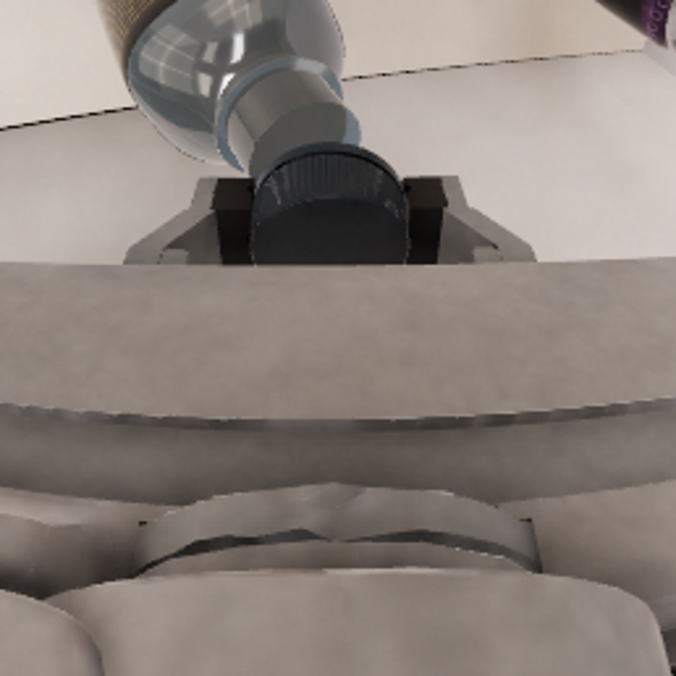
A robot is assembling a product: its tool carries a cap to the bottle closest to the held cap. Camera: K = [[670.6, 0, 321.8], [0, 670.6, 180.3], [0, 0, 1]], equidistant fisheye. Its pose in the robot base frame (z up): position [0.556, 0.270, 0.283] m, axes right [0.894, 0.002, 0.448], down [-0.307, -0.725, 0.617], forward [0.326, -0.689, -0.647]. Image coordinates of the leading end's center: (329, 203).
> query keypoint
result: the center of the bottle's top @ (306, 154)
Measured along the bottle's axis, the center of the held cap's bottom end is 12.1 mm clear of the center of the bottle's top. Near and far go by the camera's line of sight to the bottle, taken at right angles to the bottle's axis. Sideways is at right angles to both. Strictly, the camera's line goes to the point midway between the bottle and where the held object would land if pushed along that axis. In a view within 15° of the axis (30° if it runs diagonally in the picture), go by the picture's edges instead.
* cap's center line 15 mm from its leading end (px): (329, 243)
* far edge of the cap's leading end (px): (356, 252)
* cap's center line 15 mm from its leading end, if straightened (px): (357, 242)
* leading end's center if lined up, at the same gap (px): (327, 183)
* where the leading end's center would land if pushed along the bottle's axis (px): (309, 174)
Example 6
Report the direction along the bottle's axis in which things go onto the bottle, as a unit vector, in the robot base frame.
[0.00, 0.00, -1.00]
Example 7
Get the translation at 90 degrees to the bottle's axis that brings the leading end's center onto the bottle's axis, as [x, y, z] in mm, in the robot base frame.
[-0.6, 7.5, 0.0]
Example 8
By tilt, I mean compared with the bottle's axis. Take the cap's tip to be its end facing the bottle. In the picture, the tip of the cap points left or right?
right
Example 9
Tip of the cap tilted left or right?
Right
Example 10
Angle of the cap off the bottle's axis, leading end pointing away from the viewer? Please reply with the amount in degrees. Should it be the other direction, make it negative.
16
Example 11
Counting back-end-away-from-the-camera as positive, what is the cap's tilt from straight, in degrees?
-16 degrees
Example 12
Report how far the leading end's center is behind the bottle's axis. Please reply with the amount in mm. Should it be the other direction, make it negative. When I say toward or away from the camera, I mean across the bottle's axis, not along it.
7
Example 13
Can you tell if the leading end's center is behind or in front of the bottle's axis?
behind
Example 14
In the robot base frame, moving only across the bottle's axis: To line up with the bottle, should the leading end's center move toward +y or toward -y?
+y
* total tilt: 27°
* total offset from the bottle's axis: 8 mm
